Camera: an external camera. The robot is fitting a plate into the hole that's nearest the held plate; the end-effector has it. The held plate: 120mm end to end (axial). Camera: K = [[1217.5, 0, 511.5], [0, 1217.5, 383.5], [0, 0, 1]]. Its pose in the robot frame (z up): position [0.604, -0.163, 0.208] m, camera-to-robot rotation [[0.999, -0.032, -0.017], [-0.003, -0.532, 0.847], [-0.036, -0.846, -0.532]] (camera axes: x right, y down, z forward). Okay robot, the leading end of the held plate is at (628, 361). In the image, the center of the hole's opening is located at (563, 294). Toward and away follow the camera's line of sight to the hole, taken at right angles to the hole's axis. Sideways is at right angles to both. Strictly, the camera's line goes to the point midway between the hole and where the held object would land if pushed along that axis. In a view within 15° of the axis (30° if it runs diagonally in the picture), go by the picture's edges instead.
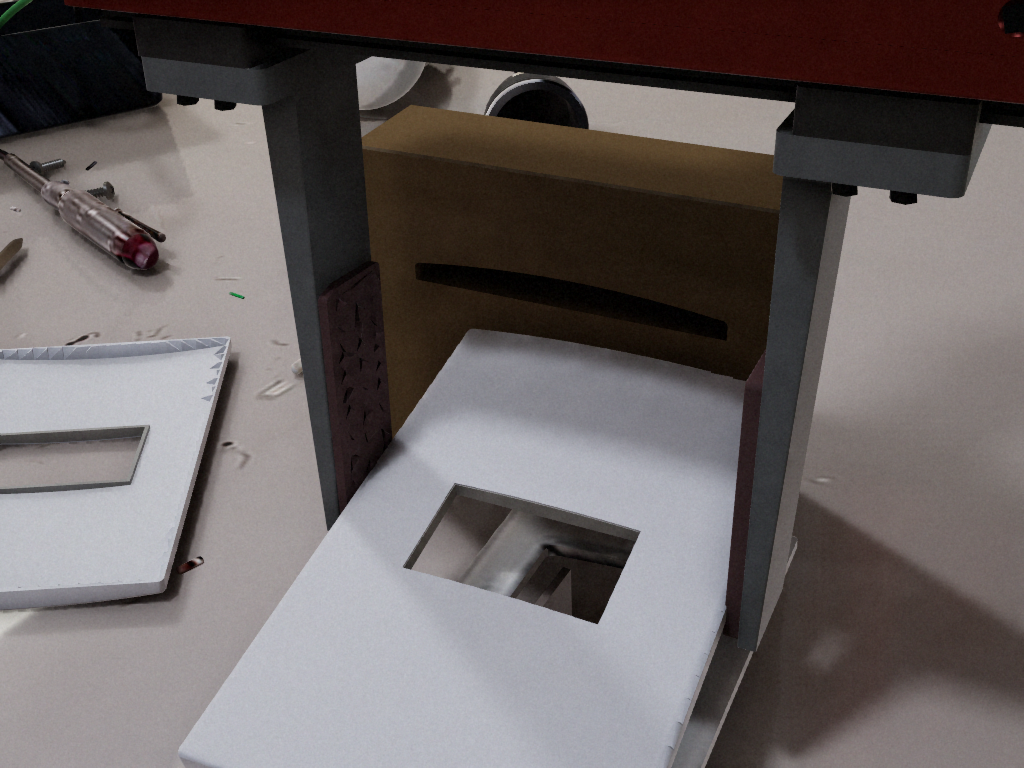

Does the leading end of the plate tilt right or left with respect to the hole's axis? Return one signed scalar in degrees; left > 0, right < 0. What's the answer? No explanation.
+6

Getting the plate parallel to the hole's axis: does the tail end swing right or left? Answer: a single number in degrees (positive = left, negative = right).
+6

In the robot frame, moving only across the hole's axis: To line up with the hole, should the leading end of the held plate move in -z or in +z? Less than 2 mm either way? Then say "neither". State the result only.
+z

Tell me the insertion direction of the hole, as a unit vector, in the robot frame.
[0.42, 0.91, 0.00]

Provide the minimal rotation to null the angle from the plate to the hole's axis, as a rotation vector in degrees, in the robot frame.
[-10, 4, 0]

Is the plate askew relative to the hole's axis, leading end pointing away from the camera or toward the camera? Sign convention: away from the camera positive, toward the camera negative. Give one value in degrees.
-9

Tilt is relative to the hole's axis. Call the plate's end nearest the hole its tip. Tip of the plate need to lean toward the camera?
No

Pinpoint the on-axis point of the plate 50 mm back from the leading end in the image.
(543, 520)

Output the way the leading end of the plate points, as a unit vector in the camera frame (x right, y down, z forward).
[0.40, -0.64, 0.65]

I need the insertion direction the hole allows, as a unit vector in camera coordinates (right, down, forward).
[0.42, -0.50, 0.76]

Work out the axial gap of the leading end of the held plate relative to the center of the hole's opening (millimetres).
16.2 mm

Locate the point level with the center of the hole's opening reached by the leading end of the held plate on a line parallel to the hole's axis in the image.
(652, 328)

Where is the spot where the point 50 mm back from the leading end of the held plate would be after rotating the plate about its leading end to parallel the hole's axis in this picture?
(539, 485)
